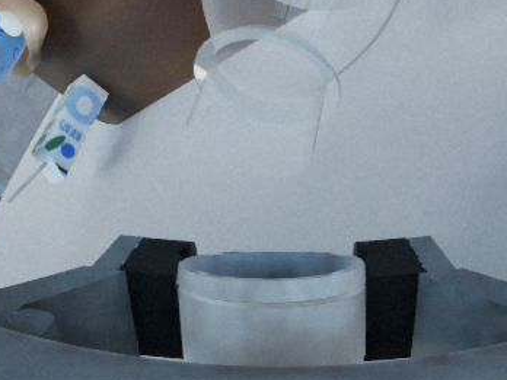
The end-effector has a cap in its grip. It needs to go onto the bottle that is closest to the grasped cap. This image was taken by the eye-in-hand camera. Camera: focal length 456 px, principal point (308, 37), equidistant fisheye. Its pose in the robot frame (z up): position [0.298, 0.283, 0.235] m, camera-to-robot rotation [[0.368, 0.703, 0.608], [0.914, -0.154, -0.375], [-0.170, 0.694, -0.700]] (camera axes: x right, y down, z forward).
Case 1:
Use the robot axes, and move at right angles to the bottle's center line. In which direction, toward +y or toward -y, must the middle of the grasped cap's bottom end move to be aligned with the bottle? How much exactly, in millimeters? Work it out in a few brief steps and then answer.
Move to the right ≈ -9.4 mm, along [0.55, 0.84, 0.00]
Move away from the viewer ≈ 4.1 mm, along [0.84, -0.55, 0.00]
y: -9.4 × 0.84 + 4.1 × -0.55 = -10.2 mm
Final answer: -y, 10.2 mm
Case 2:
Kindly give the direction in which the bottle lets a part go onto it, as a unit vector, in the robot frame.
[0.00, 0.00, -1.00]
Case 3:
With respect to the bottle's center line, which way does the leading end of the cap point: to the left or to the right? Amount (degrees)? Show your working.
Leading end at (271, 262)
10 mm back along its center line: (272, 318)
If it were straight, that would be at (258, 318)
The difference has a component of 15.8 px to the right
At about 6.14 px/mm, that's 15.8 / 6.14 = 2.6 mm
Its back end leans asin(2.6 / 10) = 15° that way, so its leading end points to the left
Final answer: left, 15°
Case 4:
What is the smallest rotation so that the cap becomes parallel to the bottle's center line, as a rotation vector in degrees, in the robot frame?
[0, -29, 0]
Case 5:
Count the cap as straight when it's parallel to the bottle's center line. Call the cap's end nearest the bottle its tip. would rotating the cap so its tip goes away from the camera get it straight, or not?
yes
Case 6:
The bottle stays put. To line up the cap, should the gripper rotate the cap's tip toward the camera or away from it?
Rotate the tip 25° away from the camera.
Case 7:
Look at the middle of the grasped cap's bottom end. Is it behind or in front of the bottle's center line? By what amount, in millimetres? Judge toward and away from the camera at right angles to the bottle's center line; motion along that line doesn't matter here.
in front, 4.1 mm
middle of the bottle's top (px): (264, 89)
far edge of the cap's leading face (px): (260, 250)
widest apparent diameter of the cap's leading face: 188 px
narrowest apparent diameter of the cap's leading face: 31 px
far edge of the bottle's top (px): (256, 128)
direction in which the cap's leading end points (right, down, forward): [-0.02, -0.95, 0.32]
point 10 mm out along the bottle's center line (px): (253, 127)
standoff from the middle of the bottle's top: 38.1 mm
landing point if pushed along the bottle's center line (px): (309, 89)
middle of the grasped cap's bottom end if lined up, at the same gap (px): (216, 254)
